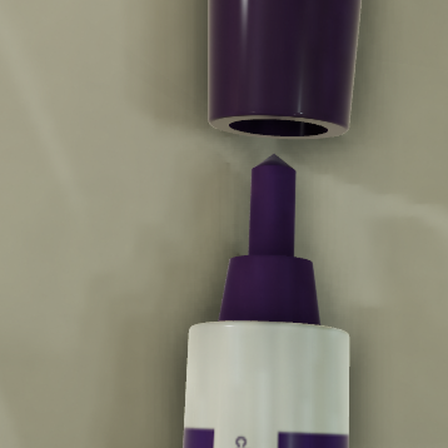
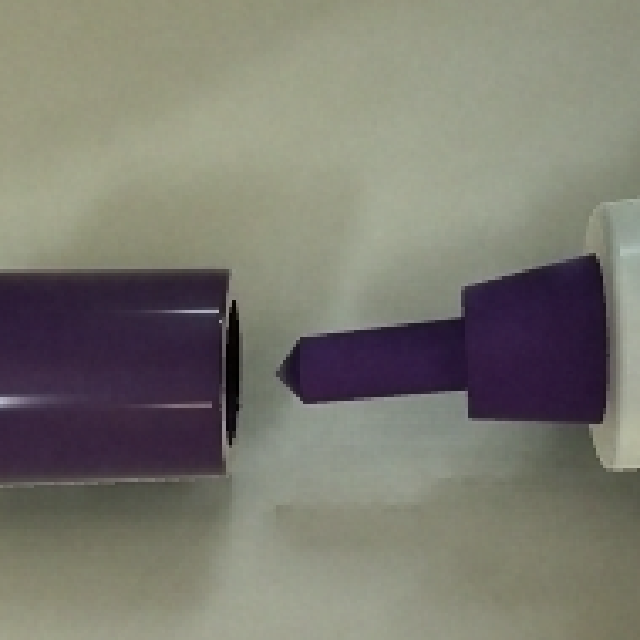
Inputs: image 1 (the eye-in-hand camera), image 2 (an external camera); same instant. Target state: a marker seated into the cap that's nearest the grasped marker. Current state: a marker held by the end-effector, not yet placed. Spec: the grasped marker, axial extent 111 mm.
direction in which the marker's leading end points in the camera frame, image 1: [0.04, -0.93, 0.35]
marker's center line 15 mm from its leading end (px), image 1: [270, 290]
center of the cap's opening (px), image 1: [278, 128]
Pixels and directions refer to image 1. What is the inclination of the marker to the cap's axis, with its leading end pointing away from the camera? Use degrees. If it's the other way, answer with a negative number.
7
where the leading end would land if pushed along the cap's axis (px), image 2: [232, 375]
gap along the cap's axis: 2.9 mm
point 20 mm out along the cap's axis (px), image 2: [554, 365]
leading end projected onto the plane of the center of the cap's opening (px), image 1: [275, 127]
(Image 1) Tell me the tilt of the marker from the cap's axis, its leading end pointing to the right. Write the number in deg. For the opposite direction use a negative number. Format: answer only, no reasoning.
-1
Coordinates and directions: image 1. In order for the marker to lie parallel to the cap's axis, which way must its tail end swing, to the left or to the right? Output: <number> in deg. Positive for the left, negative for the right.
1
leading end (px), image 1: [274, 153]
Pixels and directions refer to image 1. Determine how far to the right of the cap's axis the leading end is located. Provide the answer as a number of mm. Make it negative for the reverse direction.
-0.3
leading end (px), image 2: [274, 374]
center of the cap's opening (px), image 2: [232, 373]
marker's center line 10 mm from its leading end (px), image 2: [431, 357]
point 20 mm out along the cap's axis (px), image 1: [269, 310]
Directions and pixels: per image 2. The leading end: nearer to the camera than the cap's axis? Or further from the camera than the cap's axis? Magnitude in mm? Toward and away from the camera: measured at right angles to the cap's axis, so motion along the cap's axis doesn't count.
nearer, 0.4 mm
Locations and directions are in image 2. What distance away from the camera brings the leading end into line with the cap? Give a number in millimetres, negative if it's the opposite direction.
0.4
